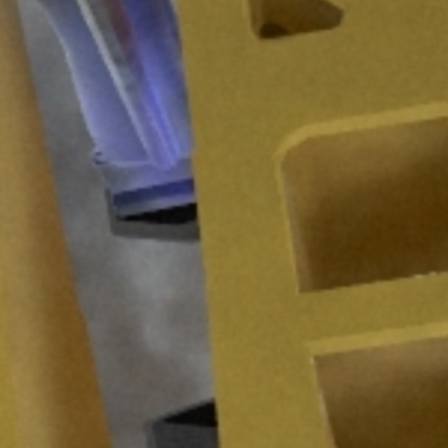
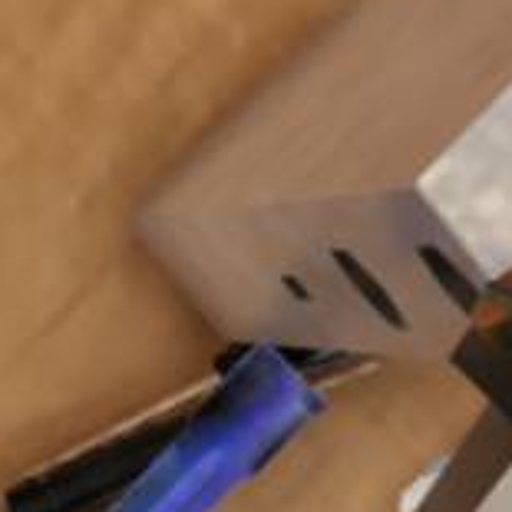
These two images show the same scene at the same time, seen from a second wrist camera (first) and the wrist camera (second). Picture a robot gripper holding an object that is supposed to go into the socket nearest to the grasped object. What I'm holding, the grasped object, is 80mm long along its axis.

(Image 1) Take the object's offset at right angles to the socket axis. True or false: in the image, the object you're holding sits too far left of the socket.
True
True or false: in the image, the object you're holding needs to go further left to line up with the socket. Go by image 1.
False
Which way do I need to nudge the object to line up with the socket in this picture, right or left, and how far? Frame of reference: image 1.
Right, 1 mm
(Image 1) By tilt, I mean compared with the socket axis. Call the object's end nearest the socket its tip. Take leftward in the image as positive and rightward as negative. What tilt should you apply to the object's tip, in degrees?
8°
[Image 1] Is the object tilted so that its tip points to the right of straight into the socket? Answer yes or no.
yes
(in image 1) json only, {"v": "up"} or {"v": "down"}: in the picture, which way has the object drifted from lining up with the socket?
{"v": "up"}
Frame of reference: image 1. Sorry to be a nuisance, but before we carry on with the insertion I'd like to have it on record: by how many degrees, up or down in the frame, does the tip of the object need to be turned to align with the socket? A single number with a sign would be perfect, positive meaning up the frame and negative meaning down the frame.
+15°
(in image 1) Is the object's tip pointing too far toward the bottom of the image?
Yes
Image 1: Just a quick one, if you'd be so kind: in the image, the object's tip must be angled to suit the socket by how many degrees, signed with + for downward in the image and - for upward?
-15°
